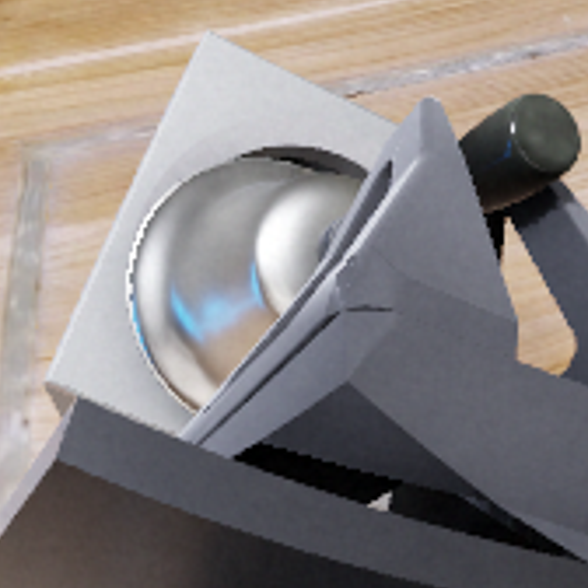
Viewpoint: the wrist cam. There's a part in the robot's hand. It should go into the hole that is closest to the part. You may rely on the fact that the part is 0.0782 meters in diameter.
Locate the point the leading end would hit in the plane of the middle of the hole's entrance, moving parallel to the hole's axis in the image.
(264, 300)
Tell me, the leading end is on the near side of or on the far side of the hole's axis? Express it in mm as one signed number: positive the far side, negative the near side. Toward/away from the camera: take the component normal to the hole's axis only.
-13.1
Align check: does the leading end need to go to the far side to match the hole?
yes
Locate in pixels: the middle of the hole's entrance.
(303, 279)
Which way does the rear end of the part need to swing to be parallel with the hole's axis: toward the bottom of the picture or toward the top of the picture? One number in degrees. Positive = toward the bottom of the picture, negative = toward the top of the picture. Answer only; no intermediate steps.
2
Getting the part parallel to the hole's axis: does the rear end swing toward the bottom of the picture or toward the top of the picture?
down
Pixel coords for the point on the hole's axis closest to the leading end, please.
(311, 276)
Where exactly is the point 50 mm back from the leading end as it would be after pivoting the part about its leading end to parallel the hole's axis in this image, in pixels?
(333, 268)
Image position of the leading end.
(270, 297)
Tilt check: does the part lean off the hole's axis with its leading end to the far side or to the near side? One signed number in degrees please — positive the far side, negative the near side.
-4
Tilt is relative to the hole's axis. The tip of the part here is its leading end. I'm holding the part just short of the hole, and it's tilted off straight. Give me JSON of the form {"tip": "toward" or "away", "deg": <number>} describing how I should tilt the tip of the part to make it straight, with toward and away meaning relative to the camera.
{"tip": "away", "deg": 4}
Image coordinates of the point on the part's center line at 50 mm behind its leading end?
(344, 254)
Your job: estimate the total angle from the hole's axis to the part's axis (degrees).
5 deg
